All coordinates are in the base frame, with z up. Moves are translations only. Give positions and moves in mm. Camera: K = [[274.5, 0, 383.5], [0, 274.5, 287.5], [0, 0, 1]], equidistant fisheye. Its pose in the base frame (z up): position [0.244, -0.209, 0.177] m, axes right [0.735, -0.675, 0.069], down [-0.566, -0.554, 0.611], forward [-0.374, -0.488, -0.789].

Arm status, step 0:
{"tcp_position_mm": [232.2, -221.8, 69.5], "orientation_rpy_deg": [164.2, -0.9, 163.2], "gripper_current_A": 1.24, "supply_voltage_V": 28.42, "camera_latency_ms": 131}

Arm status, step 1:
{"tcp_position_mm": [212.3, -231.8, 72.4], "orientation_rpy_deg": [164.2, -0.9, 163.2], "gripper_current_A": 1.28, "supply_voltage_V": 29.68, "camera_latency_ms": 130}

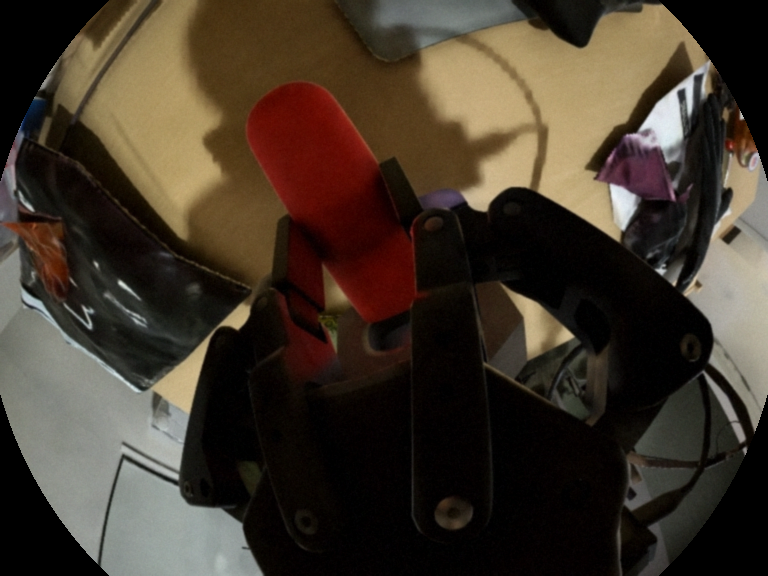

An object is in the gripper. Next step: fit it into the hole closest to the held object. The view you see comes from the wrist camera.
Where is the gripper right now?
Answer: [212.3, -231.8, 72.4]
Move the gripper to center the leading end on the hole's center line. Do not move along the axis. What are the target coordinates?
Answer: [216.1, -233.0, 86.8]
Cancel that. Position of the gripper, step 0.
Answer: [232.2, -221.8, 69.5]
